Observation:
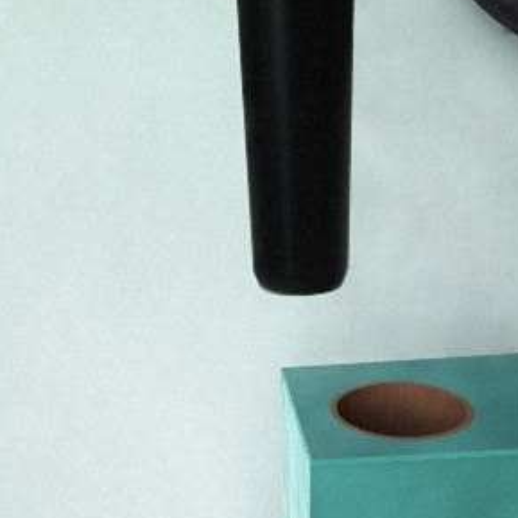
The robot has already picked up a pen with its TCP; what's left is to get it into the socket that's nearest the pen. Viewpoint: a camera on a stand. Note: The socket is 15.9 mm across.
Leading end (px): (301, 293)
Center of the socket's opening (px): (400, 408)
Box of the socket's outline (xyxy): [336, 383, 467, 437]
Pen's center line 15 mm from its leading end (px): (298, 162)
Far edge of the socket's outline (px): (397, 383)
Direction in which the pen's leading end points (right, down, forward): [0.09, 0.93, 0.36]
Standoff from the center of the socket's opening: 16.8 mm
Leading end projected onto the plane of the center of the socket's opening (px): (302, 421)
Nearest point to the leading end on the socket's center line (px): (405, 280)
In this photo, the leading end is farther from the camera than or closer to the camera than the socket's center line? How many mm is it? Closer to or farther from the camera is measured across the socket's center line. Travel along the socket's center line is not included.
4.7 mm closer
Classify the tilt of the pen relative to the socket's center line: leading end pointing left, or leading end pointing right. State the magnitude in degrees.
1° right
